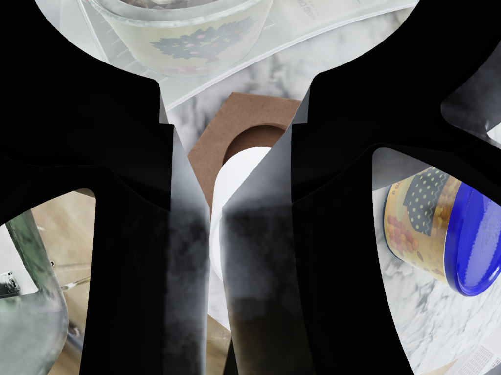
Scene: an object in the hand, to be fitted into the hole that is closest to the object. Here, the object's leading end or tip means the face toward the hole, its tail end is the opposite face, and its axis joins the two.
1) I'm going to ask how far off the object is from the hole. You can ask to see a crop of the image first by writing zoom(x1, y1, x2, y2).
zoom(120, 0, 370, 250)
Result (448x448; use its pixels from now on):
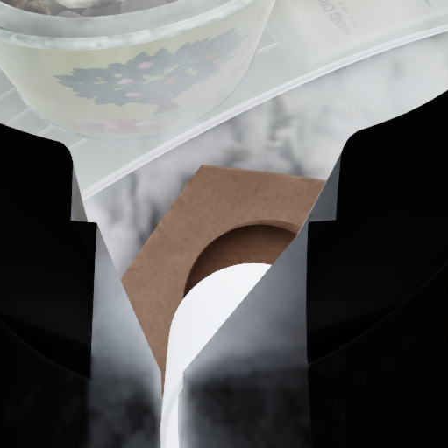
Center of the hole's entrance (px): [269, 305]
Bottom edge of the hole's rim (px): [268, 390]
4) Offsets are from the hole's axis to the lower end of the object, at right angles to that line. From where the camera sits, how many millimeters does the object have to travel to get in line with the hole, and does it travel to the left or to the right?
6.7 mm, to the right
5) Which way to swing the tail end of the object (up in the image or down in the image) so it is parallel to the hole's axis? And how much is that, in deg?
15 degrees up
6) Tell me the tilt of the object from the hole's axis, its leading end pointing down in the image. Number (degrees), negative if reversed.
-15
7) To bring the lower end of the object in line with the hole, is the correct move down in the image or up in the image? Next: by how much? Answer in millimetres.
9.1 mm up
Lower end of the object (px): [249, 340]
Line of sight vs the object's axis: 24 degrees
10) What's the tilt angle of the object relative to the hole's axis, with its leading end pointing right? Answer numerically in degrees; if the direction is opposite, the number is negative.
0
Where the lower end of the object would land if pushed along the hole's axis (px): [245, 338]
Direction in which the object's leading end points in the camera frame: [-0.12, -0.37, 0.92]
